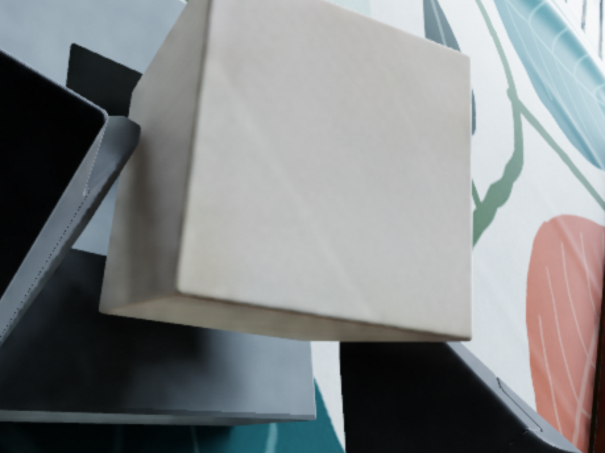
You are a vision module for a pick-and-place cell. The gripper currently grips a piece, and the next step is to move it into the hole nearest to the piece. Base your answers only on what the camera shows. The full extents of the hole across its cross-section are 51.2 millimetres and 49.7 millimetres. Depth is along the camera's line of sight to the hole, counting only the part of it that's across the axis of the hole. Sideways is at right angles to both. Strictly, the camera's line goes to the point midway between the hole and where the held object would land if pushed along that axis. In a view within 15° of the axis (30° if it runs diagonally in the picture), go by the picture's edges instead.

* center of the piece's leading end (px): (220, 218)
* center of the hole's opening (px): (157, 167)
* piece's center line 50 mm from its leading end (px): (345, 157)
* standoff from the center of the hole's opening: 12.6 mm
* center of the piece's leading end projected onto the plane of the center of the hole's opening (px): (188, 234)
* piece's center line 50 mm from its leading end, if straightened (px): (405, 127)
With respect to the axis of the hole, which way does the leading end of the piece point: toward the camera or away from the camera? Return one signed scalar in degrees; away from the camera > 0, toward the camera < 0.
19
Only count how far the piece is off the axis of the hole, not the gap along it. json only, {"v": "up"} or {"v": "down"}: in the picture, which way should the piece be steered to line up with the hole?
{"v": "up"}
